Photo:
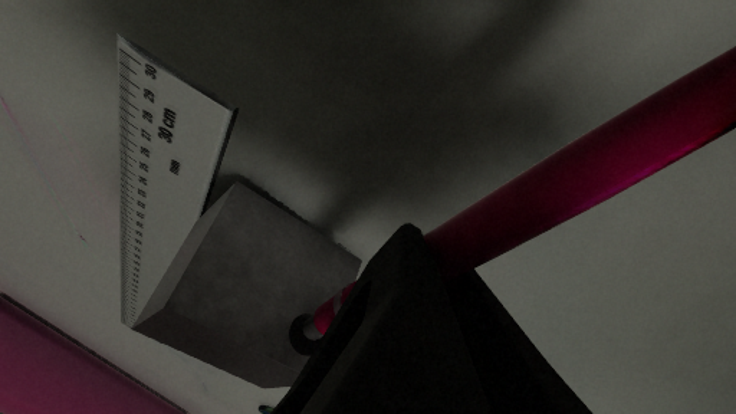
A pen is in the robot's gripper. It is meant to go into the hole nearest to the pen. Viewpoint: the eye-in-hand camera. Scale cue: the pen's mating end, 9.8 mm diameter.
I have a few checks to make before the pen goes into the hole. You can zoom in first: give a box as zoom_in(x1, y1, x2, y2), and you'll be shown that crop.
zoom_in(250, 240, 400, 390)
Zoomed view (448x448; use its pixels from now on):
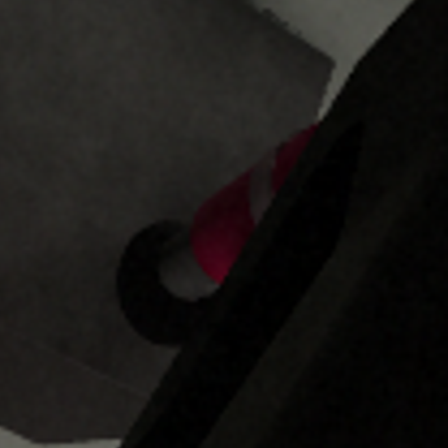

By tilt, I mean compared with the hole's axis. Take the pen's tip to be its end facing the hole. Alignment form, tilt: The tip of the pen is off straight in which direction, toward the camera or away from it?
The tip is off straight by 8.0° away from the camera.

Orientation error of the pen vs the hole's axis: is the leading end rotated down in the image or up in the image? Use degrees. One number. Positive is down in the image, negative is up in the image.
5.8

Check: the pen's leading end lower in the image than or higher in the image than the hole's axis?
higher

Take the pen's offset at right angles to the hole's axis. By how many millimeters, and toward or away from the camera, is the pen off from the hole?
1 mm away from the camera.

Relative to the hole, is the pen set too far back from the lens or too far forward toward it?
Too far back from the lens, 1 mm.
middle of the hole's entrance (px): x=172, y=282
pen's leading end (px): x=187, y=266
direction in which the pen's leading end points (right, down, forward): [-0.45, 0.42, 0.79]
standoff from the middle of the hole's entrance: 2 mm
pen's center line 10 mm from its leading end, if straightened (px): x=238, y=252
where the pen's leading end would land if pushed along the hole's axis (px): x=177, y=269
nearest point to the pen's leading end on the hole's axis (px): x=182, y=279
